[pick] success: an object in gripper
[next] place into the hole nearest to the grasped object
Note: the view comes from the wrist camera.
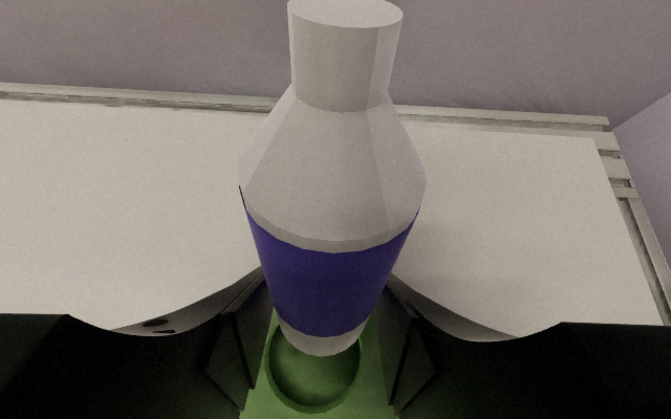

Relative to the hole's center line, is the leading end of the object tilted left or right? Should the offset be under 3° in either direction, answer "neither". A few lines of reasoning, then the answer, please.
Leading end at (322, 307)
50 mm back along its center line: (326, 263)
If it were straight, that would be at (322, 303)
The difference has a component of 2.6 px right
At about 2.47 px/mm, that's 2.6 / 2.47 = 1.1 mm
Its rear end leans asin(1.1 / 50) = 1° that way, so its leading end points left
Final answer: neither
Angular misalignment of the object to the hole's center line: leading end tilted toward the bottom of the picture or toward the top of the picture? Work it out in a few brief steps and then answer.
Leading end at (322, 307)
50 mm back along its center line: (326, 263)
If it were straight, that would be at (322, 303)
The difference has a component of 40.6 px toward the top of the picture
At about 2.54 px/mm, that's 40.6 / 2.54 = 16.0 mm
Its rear end leans asin(16.0 / 50) = 19° that way, so its leading end points toward the bottom of the picture
Final answer: Down
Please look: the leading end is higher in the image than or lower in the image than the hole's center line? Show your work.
Leading end at (322, 307), hole at (314, 355)
Gap along the axis ≈ 8.8 mm
Pushed straight in, it lands at (322, 307)
Its miss has a component of 47.4 px toward the top of the picture
Scale that way ≈ 1.91 px/mm
Offset = 47.4 / 1.91 = 24.8 mm
Final answer: Higher
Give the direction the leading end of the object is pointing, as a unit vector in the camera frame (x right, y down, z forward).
[-0.06, 0.64, 0.77]
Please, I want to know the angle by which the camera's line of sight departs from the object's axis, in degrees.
20°
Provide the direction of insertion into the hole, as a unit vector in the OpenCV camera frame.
[-0.04, 0.36, 0.93]
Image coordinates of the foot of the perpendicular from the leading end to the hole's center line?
(313, 357)
